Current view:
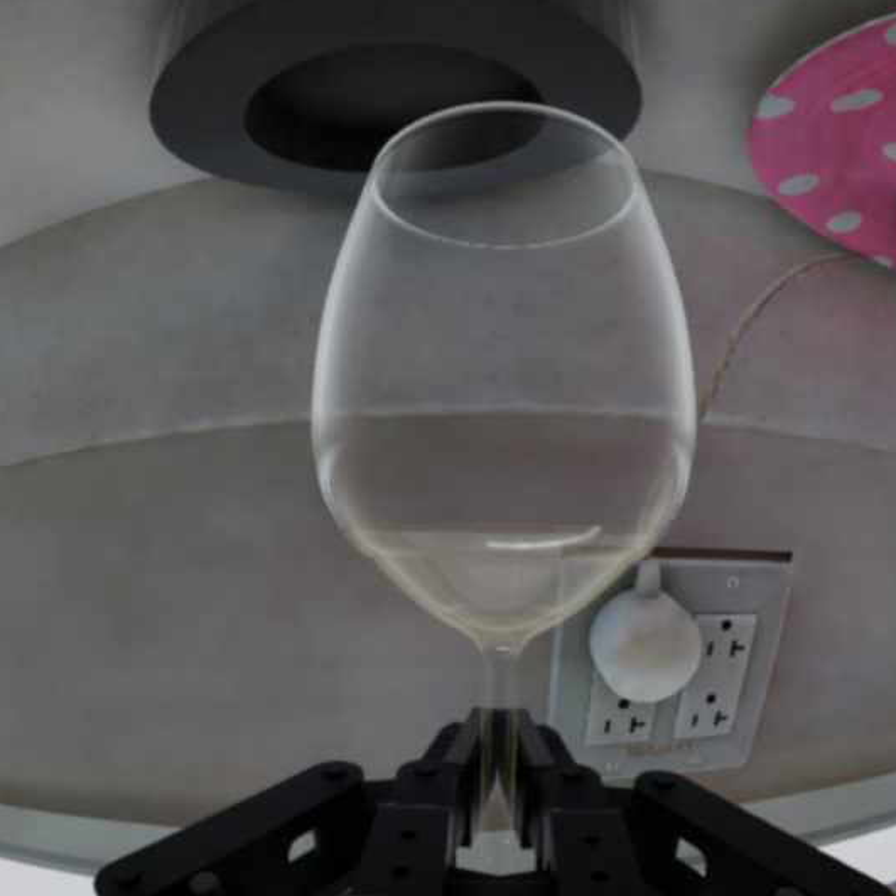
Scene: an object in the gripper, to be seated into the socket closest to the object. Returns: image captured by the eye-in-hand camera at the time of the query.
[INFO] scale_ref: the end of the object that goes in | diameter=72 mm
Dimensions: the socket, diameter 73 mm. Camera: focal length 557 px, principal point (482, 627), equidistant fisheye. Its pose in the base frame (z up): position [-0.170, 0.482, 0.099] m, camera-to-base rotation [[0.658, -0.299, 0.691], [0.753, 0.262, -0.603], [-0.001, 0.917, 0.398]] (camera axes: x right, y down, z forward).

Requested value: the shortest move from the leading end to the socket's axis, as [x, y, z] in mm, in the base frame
[-22.4, -15.8, 0.0]

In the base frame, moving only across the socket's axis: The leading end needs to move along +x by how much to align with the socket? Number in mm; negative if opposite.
-22.4

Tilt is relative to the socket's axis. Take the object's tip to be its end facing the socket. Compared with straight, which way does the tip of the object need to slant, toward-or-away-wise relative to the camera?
Toward the camera

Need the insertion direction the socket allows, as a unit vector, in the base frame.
[0.00, 0.00, -1.00]

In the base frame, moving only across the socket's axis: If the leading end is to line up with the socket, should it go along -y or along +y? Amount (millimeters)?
-y, 15.8 mm

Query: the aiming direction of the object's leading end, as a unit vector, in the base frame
[0.20, -0.16, -0.97]

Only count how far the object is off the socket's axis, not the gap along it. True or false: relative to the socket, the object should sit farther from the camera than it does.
False

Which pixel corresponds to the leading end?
(504, 186)

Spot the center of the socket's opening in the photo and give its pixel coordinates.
(394, 121)

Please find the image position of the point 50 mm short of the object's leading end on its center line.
(504, 362)

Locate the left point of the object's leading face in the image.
(371, 186)

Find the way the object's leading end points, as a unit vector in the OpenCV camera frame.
[0.01, -0.99, -0.15]

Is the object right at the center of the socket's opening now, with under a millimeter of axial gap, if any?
No

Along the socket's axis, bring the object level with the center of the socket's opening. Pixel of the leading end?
(504, 128)
